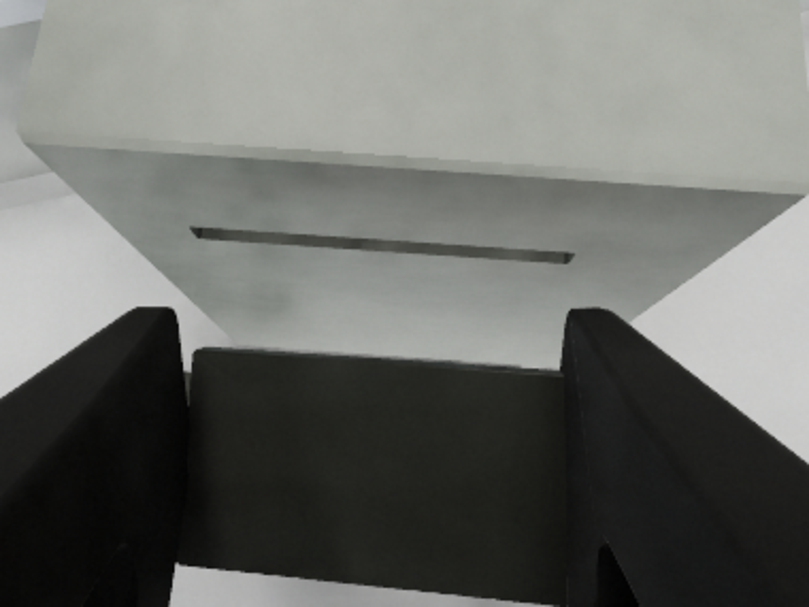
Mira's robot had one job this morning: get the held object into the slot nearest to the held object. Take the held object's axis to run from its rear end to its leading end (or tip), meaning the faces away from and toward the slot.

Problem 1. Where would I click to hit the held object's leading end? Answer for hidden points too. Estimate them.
(379,359)
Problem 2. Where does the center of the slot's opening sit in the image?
(381,245)
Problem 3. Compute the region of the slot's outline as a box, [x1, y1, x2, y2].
[187, 226, 576, 264]
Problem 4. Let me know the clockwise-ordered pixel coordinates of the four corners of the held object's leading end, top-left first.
(191,348), (204,345), (572,370), (573,374)
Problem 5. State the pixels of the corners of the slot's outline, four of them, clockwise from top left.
(187,226), (576,253), (568,264), (197,238)
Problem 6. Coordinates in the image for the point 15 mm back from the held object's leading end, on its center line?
(368,577)
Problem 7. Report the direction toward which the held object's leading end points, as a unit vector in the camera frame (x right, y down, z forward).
[0.05, -0.99, 0.16]
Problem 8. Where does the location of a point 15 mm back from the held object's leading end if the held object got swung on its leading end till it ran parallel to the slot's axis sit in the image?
(362,588)
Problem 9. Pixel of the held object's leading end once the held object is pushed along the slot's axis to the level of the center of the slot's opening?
(387,246)
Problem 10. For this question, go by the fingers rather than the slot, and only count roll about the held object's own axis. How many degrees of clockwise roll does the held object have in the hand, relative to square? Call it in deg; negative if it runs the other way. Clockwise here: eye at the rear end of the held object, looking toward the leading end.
-10
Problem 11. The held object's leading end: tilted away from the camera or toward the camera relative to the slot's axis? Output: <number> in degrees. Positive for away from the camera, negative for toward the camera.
-13
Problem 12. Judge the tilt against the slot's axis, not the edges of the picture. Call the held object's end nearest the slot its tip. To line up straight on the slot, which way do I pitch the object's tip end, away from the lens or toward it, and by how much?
Away from the lens, 13°
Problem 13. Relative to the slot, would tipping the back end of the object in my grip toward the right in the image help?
No
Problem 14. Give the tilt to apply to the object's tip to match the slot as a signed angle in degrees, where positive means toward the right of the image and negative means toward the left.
+2°
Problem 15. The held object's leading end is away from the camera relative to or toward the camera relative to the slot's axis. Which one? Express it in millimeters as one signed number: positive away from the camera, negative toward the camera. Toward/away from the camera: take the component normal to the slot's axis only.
0.0
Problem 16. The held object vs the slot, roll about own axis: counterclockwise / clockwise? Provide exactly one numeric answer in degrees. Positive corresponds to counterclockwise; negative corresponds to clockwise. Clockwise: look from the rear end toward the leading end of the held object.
9
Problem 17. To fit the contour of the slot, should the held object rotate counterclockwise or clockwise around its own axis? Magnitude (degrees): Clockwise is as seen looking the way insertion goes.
Clockwise, 9 degrees
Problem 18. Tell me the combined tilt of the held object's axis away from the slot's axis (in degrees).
13 degrees
